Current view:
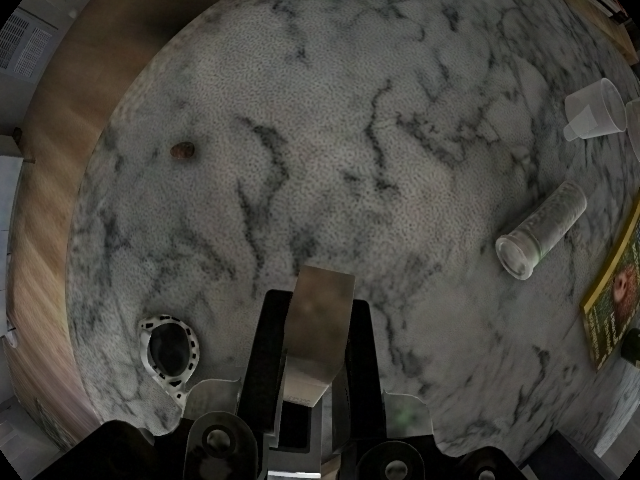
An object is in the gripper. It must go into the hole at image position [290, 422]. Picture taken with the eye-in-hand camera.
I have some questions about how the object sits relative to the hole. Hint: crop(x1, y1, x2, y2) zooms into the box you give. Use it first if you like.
crop(140, 100, 520, 480)
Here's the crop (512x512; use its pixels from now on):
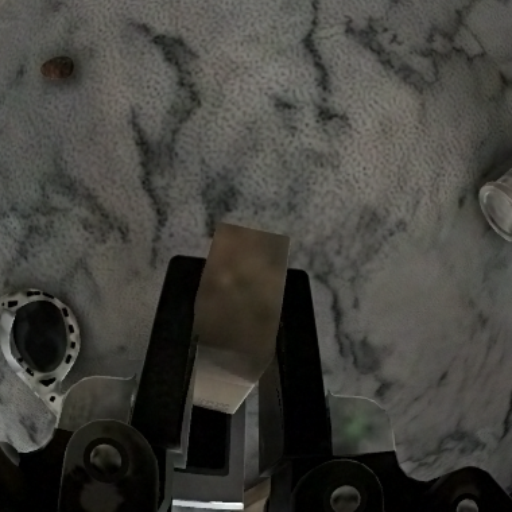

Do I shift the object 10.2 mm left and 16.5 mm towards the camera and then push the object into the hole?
Not yet. Tilt the object's rear end 13° away from the camera, pivoting on its leading end. Twist it 9° counterclockwise, as seen from its rear end. Then make that move, and slide it straight in.

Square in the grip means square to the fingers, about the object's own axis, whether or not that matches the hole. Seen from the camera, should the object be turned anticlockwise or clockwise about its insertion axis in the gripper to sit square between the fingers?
Anticlockwise

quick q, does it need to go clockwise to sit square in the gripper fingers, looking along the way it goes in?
no
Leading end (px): (220, 377)
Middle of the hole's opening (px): (203, 434)
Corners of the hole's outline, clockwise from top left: (184, 402), (227, 404), (224, 469), (177, 465)
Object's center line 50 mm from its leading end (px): (224, 334)
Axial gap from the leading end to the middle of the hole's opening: 14.7 mm
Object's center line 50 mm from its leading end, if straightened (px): (211, 294)
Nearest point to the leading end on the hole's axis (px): (199, 423)
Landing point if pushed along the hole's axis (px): (222, 392)
